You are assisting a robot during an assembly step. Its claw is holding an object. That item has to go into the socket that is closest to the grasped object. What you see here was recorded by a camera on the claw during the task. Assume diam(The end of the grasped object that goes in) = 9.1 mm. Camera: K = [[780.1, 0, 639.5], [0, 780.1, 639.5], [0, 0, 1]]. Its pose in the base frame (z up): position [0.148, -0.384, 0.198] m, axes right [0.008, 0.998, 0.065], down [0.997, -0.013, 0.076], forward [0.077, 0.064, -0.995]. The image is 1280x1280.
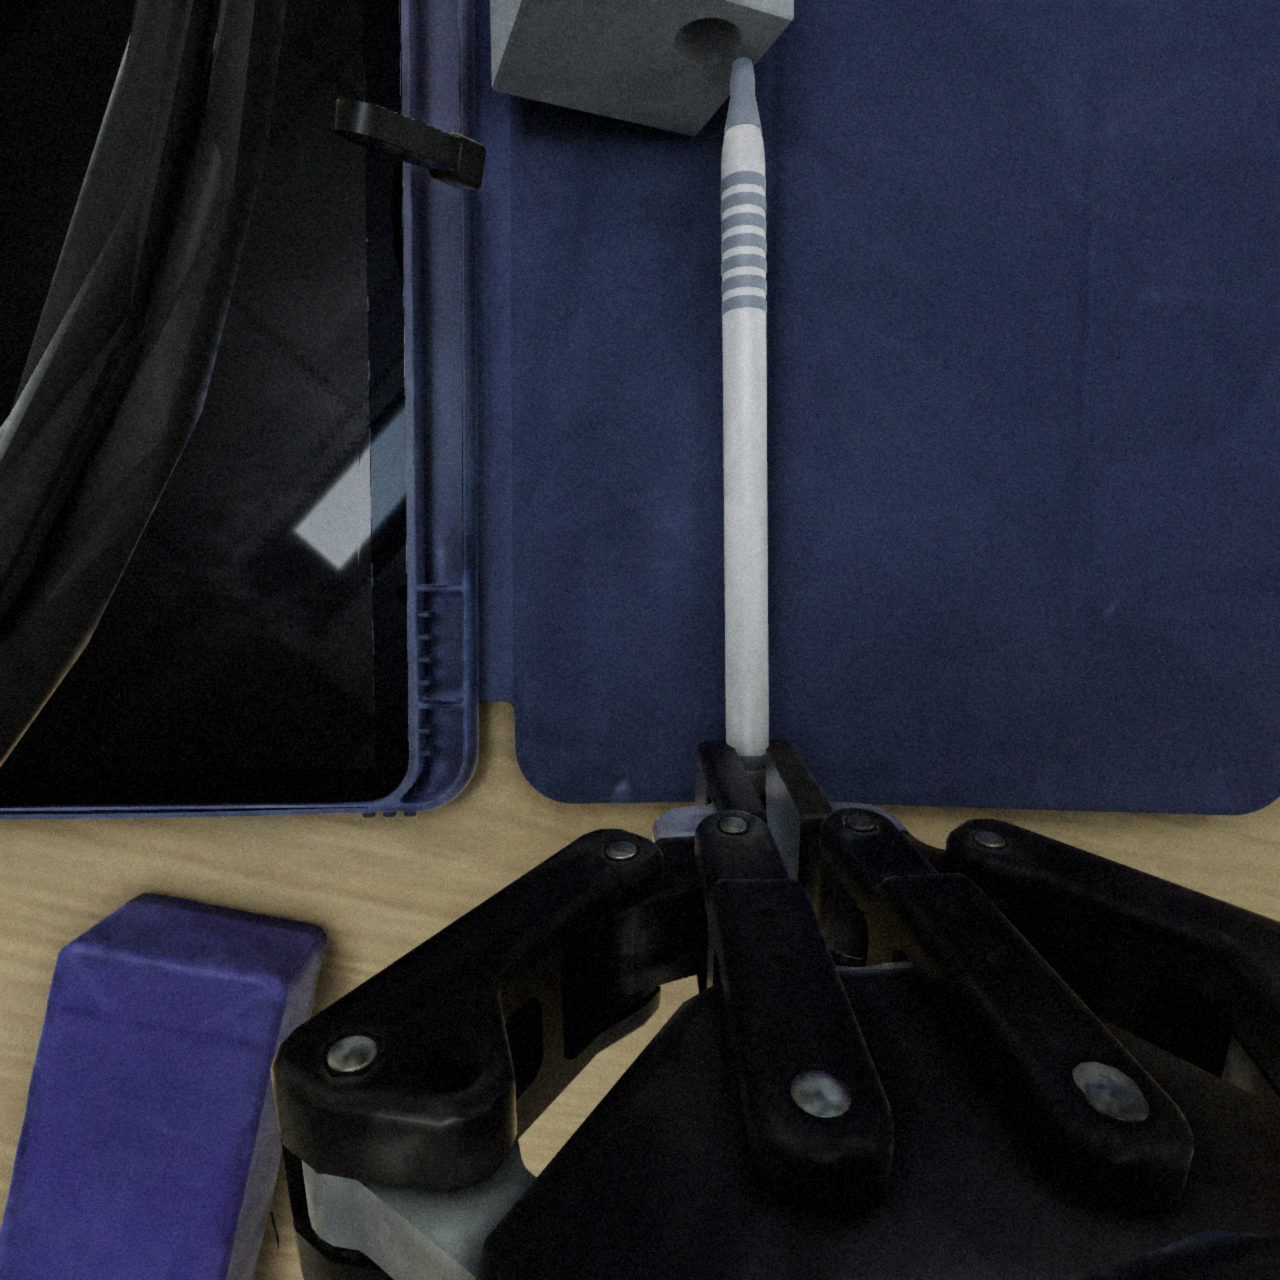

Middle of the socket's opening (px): x=707, y=42
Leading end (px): x=742, y=60
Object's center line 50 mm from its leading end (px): x=744, y=312
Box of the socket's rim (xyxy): [673, 17, 742, 65]
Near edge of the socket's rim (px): x=706, y=17
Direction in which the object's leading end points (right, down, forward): [-0.02, -1.00, -0.04]
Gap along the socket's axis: 2.0 mm
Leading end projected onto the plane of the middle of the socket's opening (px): x=742, y=50
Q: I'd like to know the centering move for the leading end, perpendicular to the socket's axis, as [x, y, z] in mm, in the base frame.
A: [0.0, -7.3, 1.8]
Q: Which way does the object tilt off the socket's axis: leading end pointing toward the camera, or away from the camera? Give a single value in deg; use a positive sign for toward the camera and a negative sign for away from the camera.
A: -2
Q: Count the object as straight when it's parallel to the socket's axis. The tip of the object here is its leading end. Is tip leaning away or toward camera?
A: away
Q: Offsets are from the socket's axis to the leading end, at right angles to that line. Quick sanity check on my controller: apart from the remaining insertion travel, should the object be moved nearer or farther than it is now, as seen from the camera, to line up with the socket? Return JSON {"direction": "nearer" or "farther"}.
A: {"direction": "nearer"}
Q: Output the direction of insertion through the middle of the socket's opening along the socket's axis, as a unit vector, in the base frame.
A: [-1.00, 0.00, 0.00]
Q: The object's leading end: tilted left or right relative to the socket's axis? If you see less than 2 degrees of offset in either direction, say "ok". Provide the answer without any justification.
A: ok
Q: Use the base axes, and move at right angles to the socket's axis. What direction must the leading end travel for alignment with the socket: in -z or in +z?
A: +z
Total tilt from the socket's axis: 2 degrees
